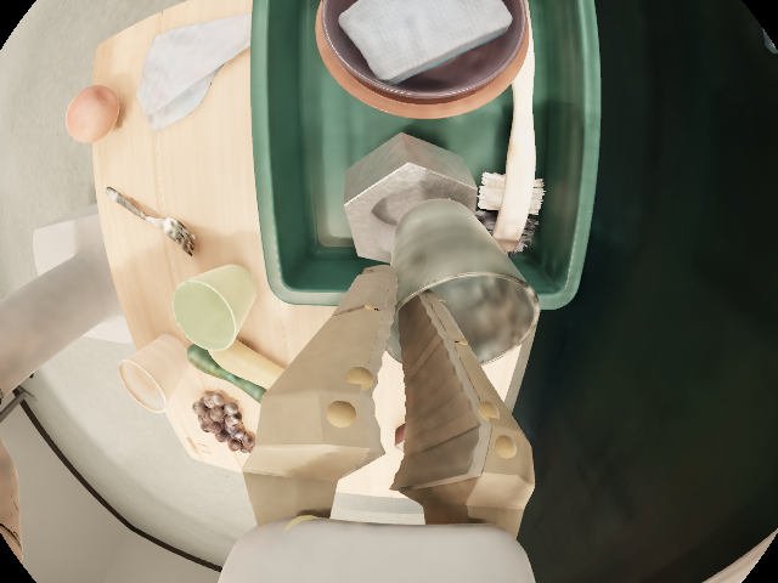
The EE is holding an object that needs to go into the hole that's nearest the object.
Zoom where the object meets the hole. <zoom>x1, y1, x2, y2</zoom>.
<zoom>280, 120, 560, 400</zoom>
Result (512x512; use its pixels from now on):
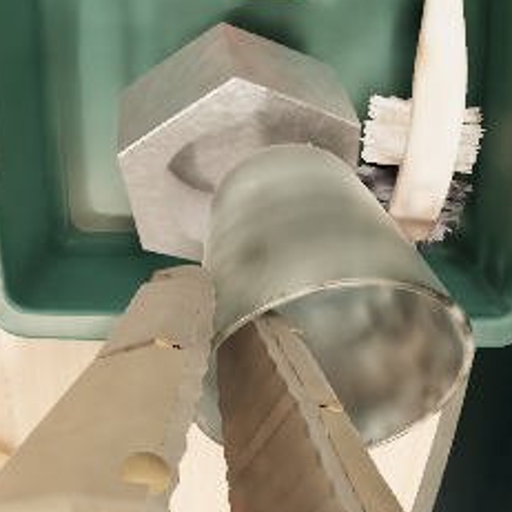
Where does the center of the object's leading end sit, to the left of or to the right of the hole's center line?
Right
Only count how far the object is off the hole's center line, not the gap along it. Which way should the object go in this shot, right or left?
It should go left.
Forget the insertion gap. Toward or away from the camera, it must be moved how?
Away from the camera
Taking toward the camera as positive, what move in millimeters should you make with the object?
-4.3 mm
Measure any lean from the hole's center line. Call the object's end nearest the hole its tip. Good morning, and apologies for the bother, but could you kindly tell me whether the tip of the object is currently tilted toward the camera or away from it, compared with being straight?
Away
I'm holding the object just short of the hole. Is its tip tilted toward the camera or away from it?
Away from the camera.
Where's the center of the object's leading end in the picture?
(285, 207)
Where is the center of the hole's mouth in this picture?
(244, 191)
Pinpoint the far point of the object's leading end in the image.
(296, 262)
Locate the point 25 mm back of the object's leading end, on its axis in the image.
(298, 251)
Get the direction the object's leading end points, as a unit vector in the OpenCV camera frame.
[-0.06, -0.72, 0.69]
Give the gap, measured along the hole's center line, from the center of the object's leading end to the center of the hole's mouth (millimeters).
17.3
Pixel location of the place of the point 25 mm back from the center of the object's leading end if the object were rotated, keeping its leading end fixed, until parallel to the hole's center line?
(298, 259)
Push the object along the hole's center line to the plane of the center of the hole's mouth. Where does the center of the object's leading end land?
(277, 175)
